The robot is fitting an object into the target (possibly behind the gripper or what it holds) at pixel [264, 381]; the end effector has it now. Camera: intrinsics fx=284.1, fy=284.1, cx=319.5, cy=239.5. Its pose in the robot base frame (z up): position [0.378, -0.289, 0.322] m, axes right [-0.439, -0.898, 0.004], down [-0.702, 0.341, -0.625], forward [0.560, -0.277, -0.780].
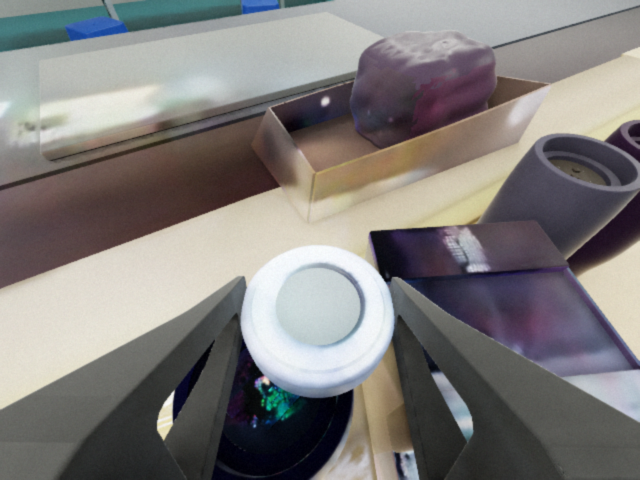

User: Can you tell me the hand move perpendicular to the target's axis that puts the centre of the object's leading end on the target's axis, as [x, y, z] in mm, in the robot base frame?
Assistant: [-9.4, 29.3, 0.0]
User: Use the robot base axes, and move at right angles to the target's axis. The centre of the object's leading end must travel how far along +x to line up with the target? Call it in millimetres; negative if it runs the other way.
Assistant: -9.4
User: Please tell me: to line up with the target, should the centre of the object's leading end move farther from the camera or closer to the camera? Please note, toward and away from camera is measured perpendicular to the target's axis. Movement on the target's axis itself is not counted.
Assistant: closer
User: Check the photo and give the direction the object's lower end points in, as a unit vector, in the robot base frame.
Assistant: [-0.02, 0.02, -1.00]
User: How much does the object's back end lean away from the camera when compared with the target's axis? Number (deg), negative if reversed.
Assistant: 1.4
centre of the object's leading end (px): [317, 319]
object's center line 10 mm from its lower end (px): [317, 308]
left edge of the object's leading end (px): [246, 338]
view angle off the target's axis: 15.6°
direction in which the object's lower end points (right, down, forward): [-0.01, 0.65, 0.76]
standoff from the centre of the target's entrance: 14.2 mm
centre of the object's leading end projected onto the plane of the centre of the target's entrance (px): [317, 331]
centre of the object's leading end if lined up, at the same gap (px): [258, 372]
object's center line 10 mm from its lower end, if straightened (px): [317, 308]
